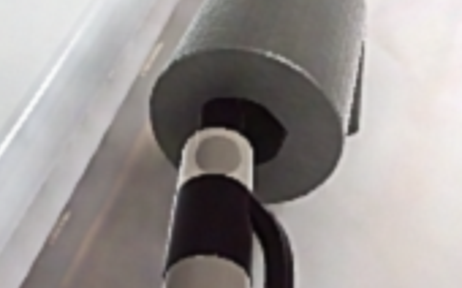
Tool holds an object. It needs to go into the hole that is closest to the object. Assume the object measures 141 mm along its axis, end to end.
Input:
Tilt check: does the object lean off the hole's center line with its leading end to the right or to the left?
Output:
Left

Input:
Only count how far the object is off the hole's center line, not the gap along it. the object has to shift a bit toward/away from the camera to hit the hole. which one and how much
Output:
away, 3.4 mm

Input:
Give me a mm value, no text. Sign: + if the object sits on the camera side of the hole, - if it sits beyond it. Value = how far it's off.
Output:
3.4
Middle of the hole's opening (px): x=243, y=132
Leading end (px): x=221, y=113
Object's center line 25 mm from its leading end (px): x=211, y=229
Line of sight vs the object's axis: 39°
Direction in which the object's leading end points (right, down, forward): [0.03, -0.59, 0.80]
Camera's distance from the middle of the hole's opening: 11.2 cm
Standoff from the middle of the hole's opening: 1.3 mm
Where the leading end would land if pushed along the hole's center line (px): x=223, y=108
